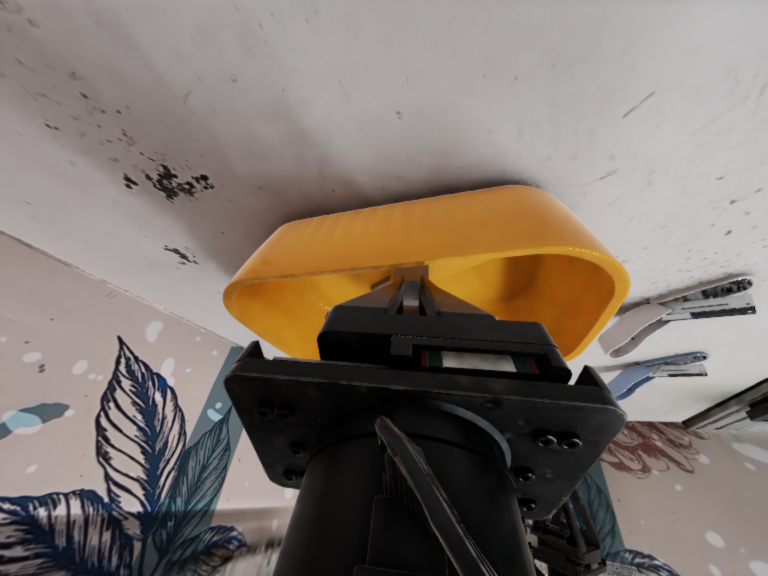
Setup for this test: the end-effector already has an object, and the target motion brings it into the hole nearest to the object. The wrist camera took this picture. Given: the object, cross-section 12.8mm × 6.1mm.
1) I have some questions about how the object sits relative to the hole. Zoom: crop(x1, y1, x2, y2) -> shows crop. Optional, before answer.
crop(370, 260, 470, 360)
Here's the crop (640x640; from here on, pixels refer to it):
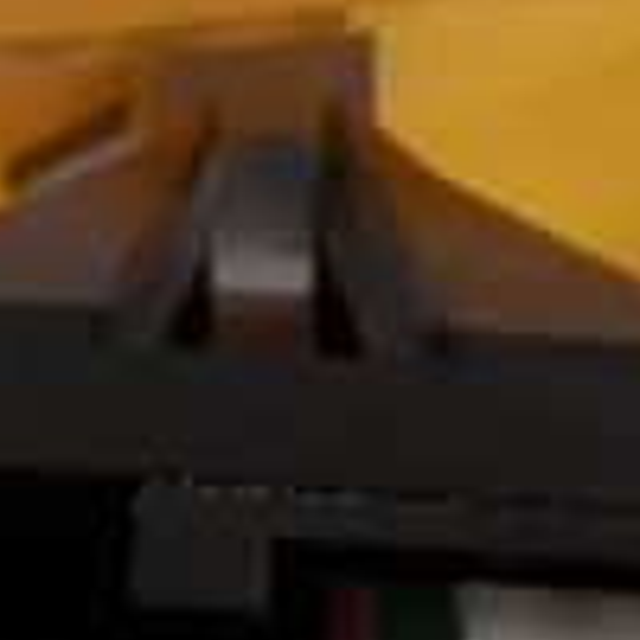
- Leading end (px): [263, 267]
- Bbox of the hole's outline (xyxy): [175, 311, 309, 381]
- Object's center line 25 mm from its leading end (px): [273, 122]
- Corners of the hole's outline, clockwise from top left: [180, 311], [309, 317], [307, 381], [175, 374]
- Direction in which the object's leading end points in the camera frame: [0.05, 0.58, 0.82]
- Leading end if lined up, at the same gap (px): [242, 243]
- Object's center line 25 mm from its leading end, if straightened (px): [266, 123]
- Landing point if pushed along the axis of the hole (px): [261, 368]
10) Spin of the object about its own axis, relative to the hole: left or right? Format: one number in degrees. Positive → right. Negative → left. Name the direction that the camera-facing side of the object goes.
1
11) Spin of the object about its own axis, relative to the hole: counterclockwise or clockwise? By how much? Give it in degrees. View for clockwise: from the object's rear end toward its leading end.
Counterclockwise, 1°
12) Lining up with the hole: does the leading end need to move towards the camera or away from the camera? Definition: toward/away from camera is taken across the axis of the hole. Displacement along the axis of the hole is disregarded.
Away
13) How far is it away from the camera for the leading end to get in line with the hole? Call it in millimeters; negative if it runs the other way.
2.9
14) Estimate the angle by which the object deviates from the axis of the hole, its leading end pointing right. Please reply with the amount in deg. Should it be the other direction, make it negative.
-1
